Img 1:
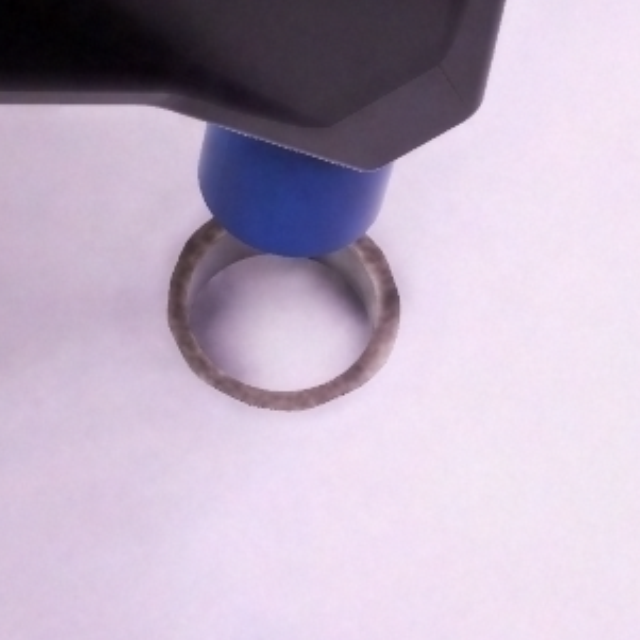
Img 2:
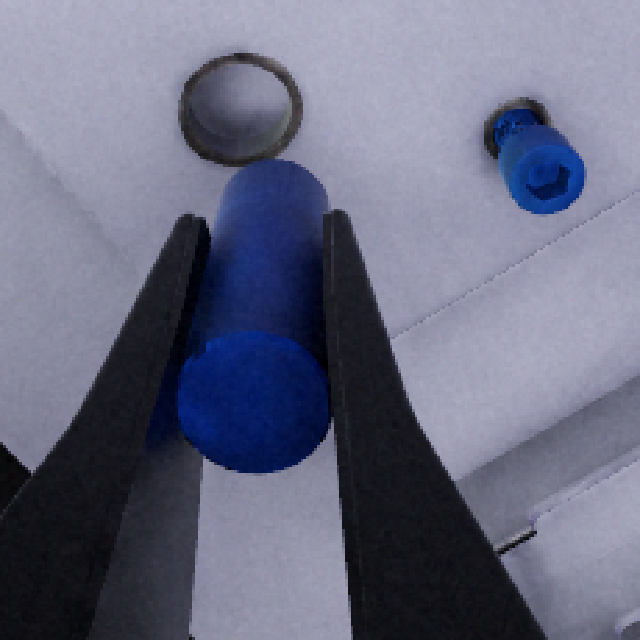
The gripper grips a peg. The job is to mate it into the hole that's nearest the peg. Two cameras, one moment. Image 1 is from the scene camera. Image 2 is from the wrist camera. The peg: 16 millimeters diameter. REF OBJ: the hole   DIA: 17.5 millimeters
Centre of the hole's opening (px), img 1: [282, 303]
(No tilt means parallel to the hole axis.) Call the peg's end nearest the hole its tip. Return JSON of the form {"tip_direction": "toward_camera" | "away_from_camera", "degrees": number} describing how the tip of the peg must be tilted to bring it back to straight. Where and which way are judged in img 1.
{"tip_direction": "away_from_camera", "degrees": 7.1}
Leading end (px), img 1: [291, 180]
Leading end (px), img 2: [274, 210]
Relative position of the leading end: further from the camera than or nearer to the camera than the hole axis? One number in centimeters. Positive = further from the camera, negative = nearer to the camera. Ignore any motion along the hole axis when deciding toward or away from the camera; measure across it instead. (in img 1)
-0.39
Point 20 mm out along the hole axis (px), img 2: [244, 164]
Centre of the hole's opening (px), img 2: [240, 111]
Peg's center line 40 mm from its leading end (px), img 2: [257, 359]
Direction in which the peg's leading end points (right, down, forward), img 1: [-0.19, 0.52, 0.83]
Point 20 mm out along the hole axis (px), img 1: [291, 208]
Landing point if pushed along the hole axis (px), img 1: [276, 341]
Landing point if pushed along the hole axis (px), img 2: [262, 116]
